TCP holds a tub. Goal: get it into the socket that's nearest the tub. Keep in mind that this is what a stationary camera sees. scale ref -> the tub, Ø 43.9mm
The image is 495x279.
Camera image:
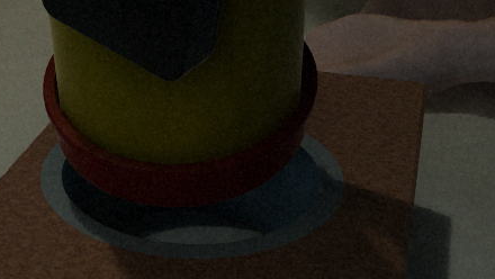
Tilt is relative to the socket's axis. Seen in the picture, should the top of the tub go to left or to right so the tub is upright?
right
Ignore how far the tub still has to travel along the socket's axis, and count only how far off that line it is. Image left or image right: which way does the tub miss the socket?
Image left
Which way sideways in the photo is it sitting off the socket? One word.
left
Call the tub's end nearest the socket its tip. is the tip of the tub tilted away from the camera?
yes
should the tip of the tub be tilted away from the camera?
no
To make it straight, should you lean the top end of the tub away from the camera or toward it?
away
